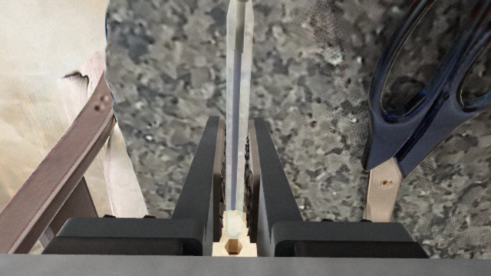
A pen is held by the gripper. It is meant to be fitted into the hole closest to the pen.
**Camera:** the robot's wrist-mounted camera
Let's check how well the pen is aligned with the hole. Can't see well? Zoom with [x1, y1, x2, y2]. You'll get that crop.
[160, 176, 260, 276]
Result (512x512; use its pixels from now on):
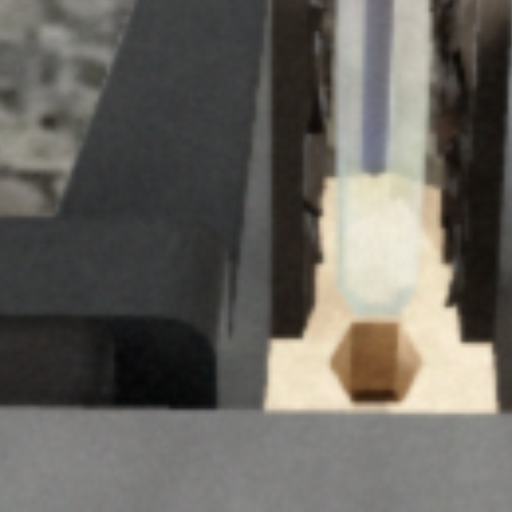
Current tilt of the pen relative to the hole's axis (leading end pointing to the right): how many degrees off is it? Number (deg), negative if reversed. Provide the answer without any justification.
+1
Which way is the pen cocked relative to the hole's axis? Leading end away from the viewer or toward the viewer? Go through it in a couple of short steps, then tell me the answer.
If it were straight, the pen would be seen about 24° from end-on
It's seen about 33° from end-on
Its tail end leans 33 - 24 = 9° away from the viewer, so its leading end points toward the viewer
Final answer: Toward
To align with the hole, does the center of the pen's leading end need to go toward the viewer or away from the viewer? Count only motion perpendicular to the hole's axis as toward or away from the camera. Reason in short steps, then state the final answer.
Leading end at [377, 286], hole at [376, 362]
Gap along the axis ≈ 2.2 mm
Pushed straight in, it lands at [376, 295]
Its miss has a component of 66.5 px away from the viewer
Scale that way ≈ 9.79 px/mm
Offset = 66.5 / 9.79 = 6.8 mm
Final answer: Toward
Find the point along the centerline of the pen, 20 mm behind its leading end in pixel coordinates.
[380, 163]
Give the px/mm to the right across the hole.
10.3
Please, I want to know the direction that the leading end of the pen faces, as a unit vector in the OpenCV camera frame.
[-0.04, 0.73, 0.68]
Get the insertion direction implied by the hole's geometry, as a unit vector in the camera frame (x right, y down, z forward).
[-0.05, 0.61, 0.79]
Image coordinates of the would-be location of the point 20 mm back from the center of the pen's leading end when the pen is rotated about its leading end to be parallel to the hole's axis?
[383, 195]
